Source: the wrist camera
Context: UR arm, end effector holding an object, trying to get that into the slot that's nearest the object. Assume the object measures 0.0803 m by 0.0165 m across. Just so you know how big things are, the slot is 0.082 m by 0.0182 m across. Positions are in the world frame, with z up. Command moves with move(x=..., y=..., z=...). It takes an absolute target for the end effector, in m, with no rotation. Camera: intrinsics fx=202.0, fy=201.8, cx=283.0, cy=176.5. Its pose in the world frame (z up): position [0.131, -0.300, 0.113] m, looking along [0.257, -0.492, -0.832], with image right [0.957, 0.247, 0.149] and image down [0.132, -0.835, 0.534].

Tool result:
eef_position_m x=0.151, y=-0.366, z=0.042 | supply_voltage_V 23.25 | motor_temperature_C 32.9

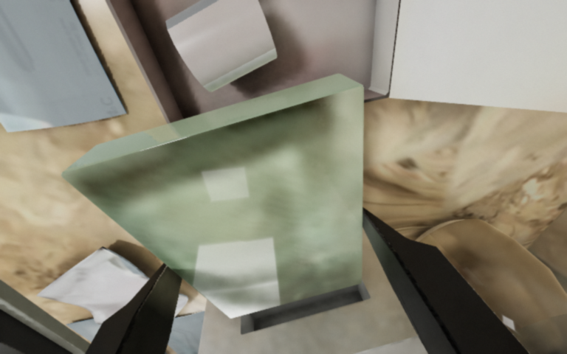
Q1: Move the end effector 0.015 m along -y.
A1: move(x=0.151, y=-0.381, z=0.042)

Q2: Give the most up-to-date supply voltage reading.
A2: 23.25 V
